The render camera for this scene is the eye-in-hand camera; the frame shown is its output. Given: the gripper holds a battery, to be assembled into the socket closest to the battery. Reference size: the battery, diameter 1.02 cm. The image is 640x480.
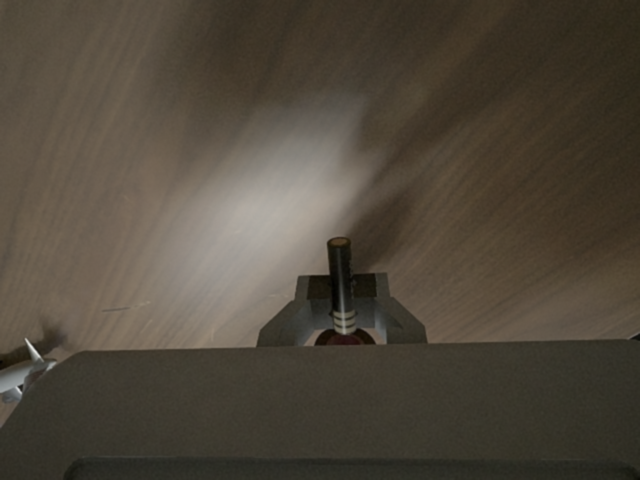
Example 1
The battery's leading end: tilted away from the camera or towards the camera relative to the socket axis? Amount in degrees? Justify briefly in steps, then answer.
Leading end at (345, 330)
30 mm back along its center line: (341, 272)
If it were straight, that would be at (349, 279)
The difference has a component of 7.5 px away from the camera
At about 1.52 px/mm, that's 7.5 / 1.52 = 4.9 mm
Its rear end leans asin(4.9 / 30) = 9° that way, so its leading end points towards the camera
Final answer: 9° towards
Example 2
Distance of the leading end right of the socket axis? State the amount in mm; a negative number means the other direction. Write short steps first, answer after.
Leading end at (345, 330), socket at (345, 348)
Gap along the axis ≈ 7.9 mm
Pushed straight in, it lands at (345, 342)
Its miss has a component of 1.1 px left
Scale that way ≈ 2.17 px/mm
Offset = 1.1 / 2.17 = 0.5 mm
Final answer: -0.5
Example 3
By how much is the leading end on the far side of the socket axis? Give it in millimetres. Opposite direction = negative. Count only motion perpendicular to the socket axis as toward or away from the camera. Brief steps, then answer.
Leading end at (345, 330), socket at (345, 348)
Gap along the axis ≈ 7.9 mm
Pushed straight in, it lands at (345, 342)
Its miss has a component of 5.9 px away from the camera
Scale that way ≈ 1.67 px/mm
Offset = 5.9 / 1.67 = 3.5 mm
Final answer: 3.5
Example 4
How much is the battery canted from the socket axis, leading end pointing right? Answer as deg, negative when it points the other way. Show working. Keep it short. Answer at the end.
Leading end at (345, 330)
30 mm back along its center line: (341, 272)
If it were straight, that would be at (349, 279)
The difference has a component of 8.5 px left
At about 2.39 px/mm, that's 8.5 / 2.39 = 3.6 mm
Its rear end leans asin(3.6 / 30) = 7° that way, so its leading end points right
Final answer: 7
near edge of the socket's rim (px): (344, 361)
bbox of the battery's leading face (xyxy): [334, 323, 357, 337]
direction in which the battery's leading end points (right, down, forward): [0.09, 0.90, 0.42]
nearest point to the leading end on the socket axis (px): (346, 336)
